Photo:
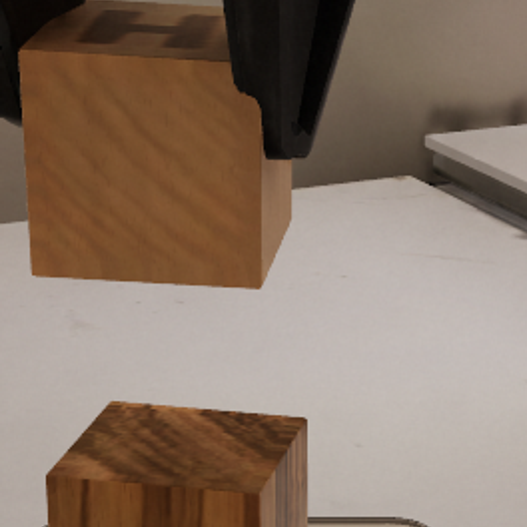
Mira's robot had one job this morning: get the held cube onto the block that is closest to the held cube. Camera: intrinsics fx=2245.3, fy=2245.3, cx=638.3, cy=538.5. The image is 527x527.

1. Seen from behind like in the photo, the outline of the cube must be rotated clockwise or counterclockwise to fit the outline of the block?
clockwise

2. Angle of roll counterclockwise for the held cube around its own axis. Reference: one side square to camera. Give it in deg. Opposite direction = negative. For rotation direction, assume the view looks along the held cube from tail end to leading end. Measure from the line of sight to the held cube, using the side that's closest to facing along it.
-11

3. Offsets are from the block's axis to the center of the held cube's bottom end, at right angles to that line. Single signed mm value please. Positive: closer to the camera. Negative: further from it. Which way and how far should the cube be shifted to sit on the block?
1.1

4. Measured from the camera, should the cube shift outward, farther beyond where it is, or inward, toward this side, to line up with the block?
Inward

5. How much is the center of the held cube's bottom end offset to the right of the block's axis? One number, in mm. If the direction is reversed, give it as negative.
-1.1

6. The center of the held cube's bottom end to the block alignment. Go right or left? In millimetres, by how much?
1.1 mm right

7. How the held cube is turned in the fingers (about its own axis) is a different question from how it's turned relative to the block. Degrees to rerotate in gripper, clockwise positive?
+13°

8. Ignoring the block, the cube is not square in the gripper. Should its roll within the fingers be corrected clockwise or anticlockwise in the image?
Clockwise

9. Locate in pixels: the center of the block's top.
(181, 444)

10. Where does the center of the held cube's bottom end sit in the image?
(167, 248)

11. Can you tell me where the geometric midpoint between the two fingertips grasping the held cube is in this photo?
(129, 132)

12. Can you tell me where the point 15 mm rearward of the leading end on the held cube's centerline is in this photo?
(164, 138)

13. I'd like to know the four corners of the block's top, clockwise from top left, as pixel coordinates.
(109, 398), (309, 416), (259, 494), (42, 474)

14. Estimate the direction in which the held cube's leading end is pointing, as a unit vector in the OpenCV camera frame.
[-0.06, 0.90, 0.43]

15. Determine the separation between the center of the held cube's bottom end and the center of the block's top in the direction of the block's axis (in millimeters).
27.9

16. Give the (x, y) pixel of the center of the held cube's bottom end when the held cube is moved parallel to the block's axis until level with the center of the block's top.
(172, 441)

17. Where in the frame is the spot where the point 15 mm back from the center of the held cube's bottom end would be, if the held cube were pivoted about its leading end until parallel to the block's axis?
(164, 138)

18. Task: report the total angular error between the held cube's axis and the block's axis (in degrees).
2
